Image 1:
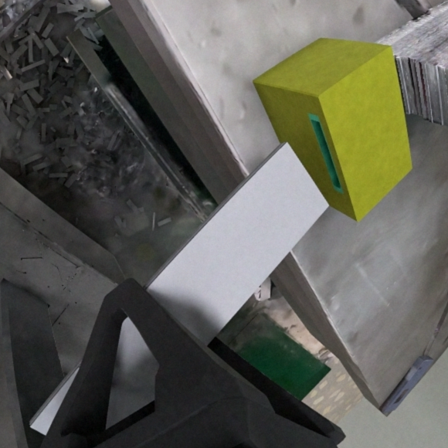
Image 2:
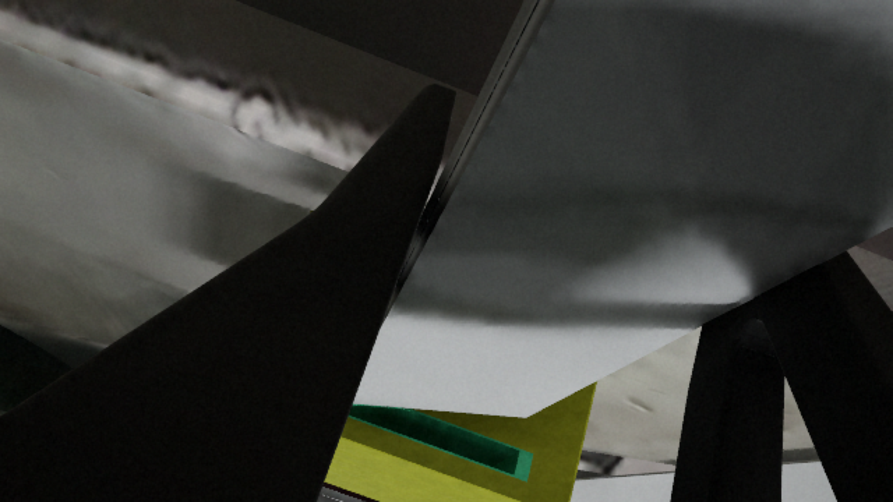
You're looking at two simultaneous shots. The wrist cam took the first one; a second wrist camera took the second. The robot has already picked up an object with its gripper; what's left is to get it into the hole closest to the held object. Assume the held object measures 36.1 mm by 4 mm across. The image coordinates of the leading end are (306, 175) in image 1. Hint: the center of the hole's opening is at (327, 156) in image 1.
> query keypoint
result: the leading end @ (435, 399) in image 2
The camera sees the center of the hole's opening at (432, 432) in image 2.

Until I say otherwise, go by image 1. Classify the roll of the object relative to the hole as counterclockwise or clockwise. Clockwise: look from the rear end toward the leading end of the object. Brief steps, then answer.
Across its leading end, its midline runs from (284, 142) to (326, 205)
Matched to the hole, that would run from (291, 143) to (319, 202)
So it's rolled about 15° counterclockwise
So: Counterclockwise
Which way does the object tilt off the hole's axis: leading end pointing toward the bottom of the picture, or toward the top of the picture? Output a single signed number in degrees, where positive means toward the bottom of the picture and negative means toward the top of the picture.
-6
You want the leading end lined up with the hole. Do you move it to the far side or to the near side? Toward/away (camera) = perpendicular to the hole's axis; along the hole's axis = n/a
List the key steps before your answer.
Image 1: leading end at (306, 175), hole at (327, 156)
Image 2: leading end at (435, 399), hole at (432, 432)
Let g be the gap along the axis, d the offset away from image 1's camera, and s the offset downward in image 1
s ≈ 0.4 mm
In image 1 it looks 11.9 mm out along the axis: 0.89 g + 0.45 d = 11.9
In image 2 it looks -4.2 mm across the axis (down is positive): -0.96 d - 0.29 s = -4.2
Solving: g = 11.2 mm, d = 4.3 mm
So: Near side
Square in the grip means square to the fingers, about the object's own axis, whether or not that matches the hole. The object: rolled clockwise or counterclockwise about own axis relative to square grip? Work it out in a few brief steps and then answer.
Across its leading end, its midline runs from (284, 142) to (326, 205)
Square in the fingers, that would run from (290, 142) to (320, 203)
So it's rolled about 13° counterclockwise
So: Counterclockwise
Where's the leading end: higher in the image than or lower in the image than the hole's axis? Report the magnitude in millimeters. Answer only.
Lower, 0.4 mm
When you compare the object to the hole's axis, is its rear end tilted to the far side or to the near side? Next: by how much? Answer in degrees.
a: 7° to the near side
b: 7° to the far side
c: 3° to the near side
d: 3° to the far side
c
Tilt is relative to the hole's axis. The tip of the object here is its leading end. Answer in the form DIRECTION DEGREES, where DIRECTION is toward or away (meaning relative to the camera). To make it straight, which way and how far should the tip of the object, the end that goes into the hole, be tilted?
toward 3
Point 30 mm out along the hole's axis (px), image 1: (275, 200)
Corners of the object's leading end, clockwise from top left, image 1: (281, 142), (287, 142), (329, 205), (323, 204)
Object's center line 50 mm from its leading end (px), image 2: (496, 345)
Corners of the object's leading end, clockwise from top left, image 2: (342, 381), (526, 397), (526, 417), (340, 402)
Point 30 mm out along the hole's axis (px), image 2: (474, 395)
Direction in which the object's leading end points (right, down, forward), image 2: [-0.19, 0.30, 0.93]
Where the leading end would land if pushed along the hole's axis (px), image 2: (421, 413)
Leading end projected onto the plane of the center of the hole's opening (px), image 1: (324, 159)
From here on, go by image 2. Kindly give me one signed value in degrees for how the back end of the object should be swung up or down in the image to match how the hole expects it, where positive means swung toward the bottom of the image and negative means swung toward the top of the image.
-5°
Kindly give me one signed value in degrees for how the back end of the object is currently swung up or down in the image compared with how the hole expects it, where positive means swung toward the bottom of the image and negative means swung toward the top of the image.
+5°
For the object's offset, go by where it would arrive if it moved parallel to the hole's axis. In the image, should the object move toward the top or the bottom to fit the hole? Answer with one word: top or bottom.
bottom
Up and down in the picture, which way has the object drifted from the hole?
Up
